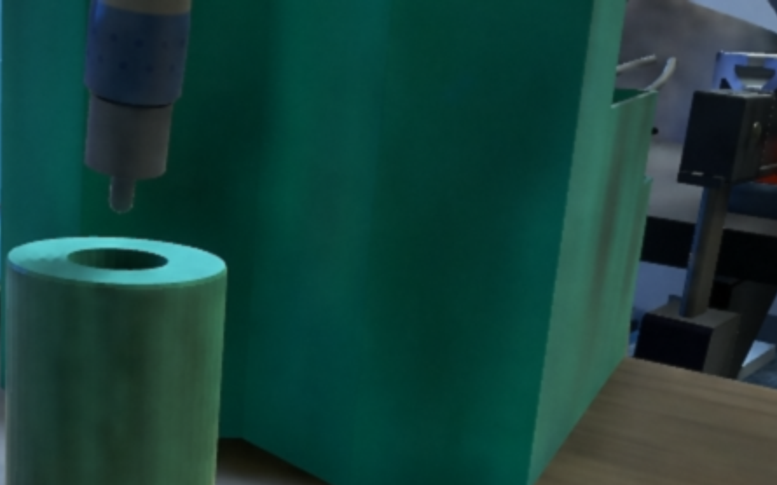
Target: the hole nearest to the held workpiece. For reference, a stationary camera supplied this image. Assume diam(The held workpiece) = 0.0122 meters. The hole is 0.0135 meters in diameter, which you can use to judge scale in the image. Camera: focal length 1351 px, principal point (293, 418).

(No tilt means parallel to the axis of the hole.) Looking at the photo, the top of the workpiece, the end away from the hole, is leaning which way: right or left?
right
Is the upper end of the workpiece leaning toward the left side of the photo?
No
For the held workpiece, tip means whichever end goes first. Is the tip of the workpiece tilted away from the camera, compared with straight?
Yes
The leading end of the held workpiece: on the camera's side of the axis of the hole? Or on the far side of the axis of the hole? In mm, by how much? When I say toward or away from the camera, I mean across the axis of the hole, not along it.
camera's side, 1.6 mm
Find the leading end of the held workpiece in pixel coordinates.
(120, 212)
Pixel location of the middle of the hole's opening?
(117, 258)
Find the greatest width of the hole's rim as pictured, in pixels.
102 px
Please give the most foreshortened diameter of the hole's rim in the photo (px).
21 px
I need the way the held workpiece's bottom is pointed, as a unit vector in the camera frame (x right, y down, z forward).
[-0.16, 0.87, 0.47]
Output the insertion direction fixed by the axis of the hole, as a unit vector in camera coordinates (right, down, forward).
[-0.07, 0.95, 0.32]
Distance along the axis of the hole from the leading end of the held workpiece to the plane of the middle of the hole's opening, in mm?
6.5 mm
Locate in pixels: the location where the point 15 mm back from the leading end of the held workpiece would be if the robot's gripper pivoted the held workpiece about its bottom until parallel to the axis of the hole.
(123, 94)
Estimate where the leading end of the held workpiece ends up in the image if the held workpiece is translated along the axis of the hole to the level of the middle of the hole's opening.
(118, 261)
